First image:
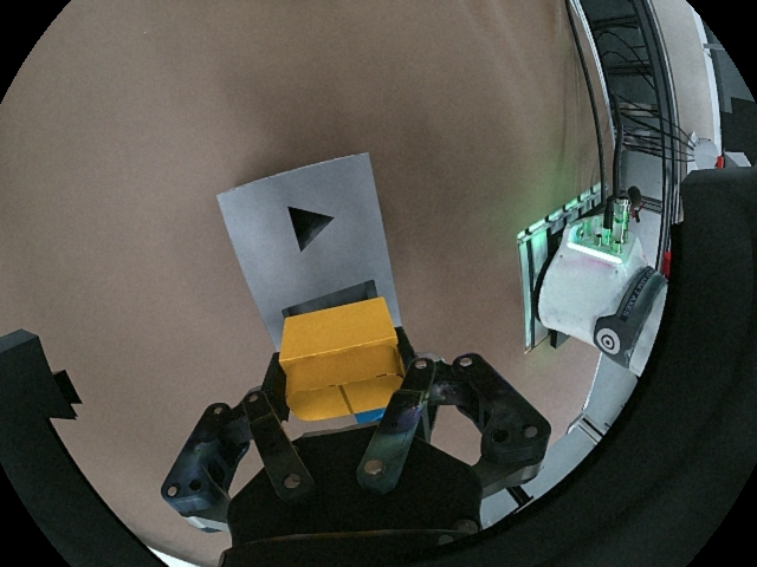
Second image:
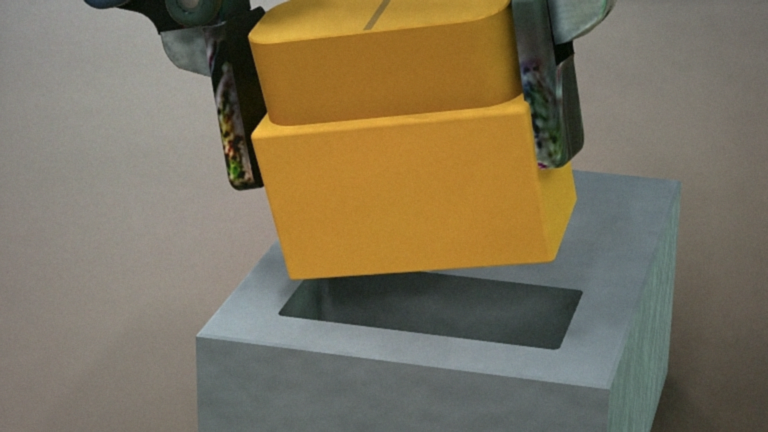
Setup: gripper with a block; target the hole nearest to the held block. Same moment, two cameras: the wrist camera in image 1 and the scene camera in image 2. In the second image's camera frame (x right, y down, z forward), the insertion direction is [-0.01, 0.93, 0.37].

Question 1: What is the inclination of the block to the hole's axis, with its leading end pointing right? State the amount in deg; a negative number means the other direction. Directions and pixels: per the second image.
13
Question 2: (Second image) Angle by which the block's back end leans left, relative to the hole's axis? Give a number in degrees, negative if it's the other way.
13
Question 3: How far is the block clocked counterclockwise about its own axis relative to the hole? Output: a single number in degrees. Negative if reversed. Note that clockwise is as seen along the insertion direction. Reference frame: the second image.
0
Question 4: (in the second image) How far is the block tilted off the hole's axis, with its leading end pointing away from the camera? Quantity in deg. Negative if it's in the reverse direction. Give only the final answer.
4
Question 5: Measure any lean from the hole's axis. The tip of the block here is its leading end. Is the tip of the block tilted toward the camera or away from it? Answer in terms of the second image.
away
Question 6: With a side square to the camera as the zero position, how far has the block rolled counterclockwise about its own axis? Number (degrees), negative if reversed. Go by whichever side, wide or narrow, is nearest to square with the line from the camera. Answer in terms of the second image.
-19
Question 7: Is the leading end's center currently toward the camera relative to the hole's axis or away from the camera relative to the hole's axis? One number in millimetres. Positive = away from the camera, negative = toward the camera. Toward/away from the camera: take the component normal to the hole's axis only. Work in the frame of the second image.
0.5
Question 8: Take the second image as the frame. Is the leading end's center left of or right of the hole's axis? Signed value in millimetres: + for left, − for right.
0.0
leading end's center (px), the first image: (339,326)
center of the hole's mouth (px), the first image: (334,315)
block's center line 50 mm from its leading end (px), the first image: (345,389)
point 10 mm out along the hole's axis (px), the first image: (337,322)
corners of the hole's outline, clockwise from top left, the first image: (280,310), (374,278), (383,320), (297,350)
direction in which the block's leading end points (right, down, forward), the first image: [-0.16, -0.52, 0.84]
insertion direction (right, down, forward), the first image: [-0.34, -0.37, 0.87]
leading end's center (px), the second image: (434,238)
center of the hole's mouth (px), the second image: (432,302)
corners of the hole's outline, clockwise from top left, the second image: (318,259), (583,290), (558,350), (276,315)
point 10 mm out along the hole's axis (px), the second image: (433,262)
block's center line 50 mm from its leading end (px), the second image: (388,36)
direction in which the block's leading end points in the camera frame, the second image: [0.21, 0.89, 0.42]
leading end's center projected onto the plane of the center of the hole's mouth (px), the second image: (432,301)
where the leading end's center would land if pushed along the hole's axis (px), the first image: (334,315)
